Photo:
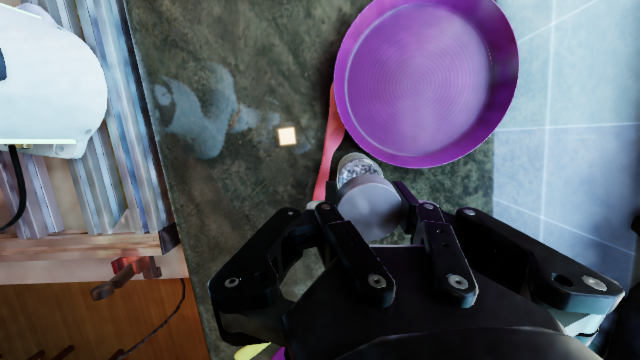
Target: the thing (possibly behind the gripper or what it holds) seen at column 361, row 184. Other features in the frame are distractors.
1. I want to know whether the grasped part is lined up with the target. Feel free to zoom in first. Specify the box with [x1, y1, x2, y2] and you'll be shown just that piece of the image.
[320, 160, 430, 270]
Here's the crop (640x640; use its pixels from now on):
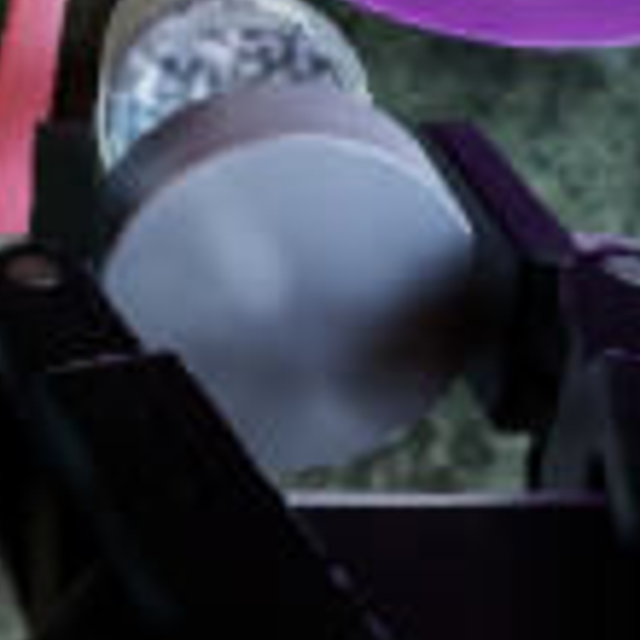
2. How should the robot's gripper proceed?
Tilt the grasped part's rear end 4 deg left and 13 deg toward the top of the picture, pivoting on its leading end. Shift the grasped part 5.4 mm toward the top of the picture. Then push it straight on.
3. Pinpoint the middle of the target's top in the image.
(239, 139)
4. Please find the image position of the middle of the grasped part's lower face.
(264, 248)
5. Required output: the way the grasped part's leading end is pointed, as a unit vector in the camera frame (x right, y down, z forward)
[0.01, -0.40, 0.92]
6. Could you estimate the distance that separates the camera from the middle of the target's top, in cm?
19.7 cm
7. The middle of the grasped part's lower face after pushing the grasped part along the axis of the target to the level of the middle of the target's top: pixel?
(236, 175)
